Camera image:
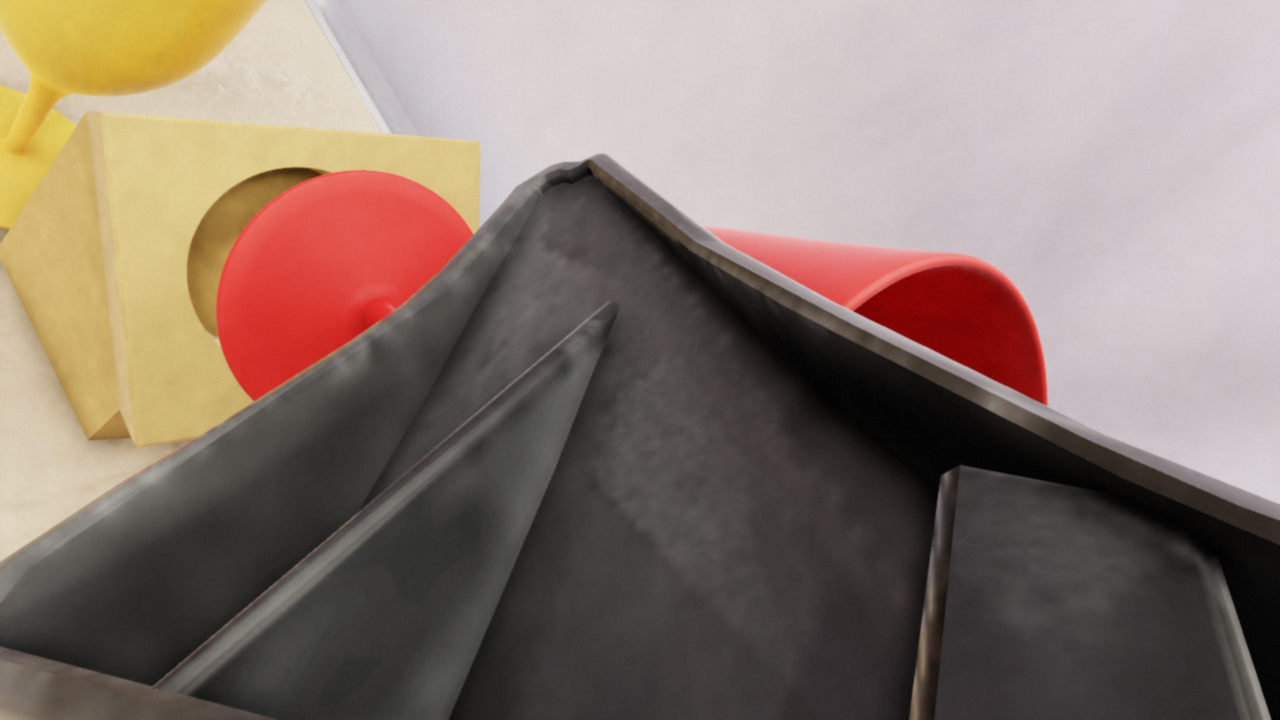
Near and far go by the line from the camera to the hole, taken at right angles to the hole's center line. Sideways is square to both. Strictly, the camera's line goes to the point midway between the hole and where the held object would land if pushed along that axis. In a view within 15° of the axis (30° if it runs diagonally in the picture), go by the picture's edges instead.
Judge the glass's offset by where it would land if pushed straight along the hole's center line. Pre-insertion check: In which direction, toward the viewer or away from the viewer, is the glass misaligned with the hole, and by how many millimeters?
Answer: Toward the viewer, 9.8 mm
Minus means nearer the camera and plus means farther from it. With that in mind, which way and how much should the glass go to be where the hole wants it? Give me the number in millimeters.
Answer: +9.8 mm
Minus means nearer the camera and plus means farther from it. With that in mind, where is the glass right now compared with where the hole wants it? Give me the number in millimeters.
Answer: -9.8 mm
